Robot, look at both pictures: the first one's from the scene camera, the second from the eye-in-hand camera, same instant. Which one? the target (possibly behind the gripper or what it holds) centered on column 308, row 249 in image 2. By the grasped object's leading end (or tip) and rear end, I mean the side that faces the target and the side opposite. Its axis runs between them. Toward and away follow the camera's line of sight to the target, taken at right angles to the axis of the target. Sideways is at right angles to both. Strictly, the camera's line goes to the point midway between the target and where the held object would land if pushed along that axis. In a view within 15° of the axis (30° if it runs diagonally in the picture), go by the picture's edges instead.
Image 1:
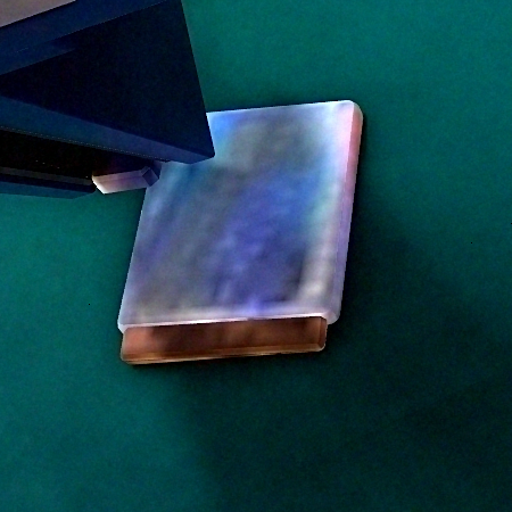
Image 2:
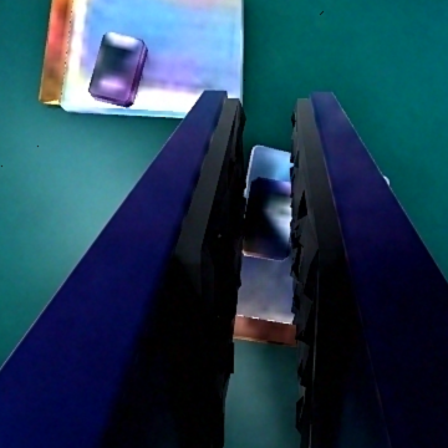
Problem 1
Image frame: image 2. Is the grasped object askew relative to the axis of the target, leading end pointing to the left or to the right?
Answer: Right
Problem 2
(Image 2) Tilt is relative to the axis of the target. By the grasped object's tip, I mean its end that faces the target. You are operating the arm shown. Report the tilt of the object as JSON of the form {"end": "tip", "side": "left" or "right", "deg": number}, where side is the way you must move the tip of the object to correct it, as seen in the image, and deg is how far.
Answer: {"end": "tip", "side": "left", "deg": 2.5}
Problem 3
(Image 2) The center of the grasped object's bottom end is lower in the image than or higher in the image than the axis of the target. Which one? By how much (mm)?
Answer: Higher, 4.3 mm
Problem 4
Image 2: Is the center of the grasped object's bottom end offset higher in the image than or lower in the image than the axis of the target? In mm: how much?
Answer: Higher, 4.3 mm
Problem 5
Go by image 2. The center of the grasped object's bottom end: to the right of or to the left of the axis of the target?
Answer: Left
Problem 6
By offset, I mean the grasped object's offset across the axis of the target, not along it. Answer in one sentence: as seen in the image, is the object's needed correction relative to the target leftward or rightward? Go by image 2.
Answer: Its needed correction is rightward.
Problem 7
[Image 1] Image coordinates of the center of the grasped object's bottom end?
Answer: (136, 146)
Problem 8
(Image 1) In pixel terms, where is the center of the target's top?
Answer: (234, 218)
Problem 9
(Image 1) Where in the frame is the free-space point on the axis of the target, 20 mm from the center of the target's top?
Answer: (176, 123)
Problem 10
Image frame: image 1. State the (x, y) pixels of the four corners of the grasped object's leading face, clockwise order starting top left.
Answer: (117, 109), (176, 99), (157, 185), (96, 194)
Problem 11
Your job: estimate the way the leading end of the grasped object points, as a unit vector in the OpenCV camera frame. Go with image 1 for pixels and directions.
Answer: [0.43, 0.47, 0.77]
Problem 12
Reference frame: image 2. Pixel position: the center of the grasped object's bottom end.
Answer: (270, 220)
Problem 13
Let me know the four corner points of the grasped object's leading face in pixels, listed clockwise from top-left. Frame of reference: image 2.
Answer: (252, 178), (300, 187), (287, 262), (238, 254)
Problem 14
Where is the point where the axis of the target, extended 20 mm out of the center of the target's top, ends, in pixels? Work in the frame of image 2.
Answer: (321, 242)
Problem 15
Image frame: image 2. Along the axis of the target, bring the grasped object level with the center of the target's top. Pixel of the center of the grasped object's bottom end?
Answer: (267, 228)
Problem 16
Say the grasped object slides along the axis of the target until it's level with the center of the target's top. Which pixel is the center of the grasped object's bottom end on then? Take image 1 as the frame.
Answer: (177, 206)
